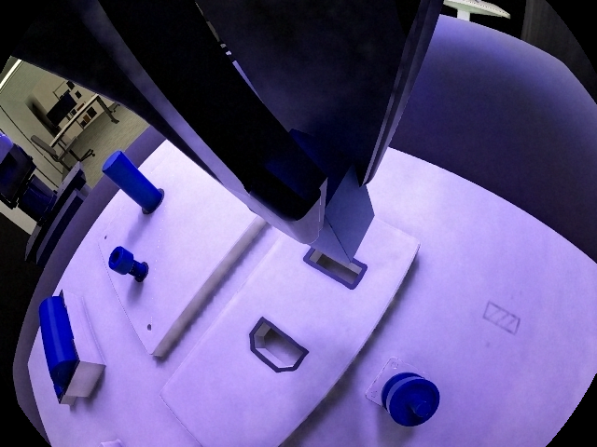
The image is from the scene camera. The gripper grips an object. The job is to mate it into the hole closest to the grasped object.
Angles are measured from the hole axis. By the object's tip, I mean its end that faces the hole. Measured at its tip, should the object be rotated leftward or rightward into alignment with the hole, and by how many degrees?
Rightward, 6°
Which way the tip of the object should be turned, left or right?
It should be turned to the right.
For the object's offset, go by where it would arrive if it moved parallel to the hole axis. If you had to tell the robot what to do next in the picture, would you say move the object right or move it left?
I'd say move it right.
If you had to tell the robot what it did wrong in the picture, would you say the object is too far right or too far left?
I'd say it's too far left.
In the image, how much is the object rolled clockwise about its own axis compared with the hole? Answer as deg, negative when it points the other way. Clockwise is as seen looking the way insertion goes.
-5
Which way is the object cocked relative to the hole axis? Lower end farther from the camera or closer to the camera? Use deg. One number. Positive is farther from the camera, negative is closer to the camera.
12
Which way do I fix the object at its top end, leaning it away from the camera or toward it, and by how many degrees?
Away from the camera, 12°
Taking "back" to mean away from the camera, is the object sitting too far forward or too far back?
too far forward
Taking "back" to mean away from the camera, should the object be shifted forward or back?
back
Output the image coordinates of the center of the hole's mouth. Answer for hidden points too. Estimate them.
x=334, y=263
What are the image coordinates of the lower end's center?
x=311, y=230
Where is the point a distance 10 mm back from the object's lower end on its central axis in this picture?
x=310, y=213
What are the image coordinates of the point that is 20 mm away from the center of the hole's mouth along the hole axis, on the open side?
x=329, y=239
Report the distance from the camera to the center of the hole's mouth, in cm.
8.5 cm
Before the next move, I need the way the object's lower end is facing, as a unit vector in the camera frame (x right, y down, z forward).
[0.08, 0.35, 0.94]
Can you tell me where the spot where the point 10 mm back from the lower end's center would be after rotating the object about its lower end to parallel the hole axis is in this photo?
x=302, y=205
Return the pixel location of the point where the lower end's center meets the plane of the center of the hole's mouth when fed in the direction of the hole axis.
x=328, y=276
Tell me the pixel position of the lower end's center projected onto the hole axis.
x=322, y=211
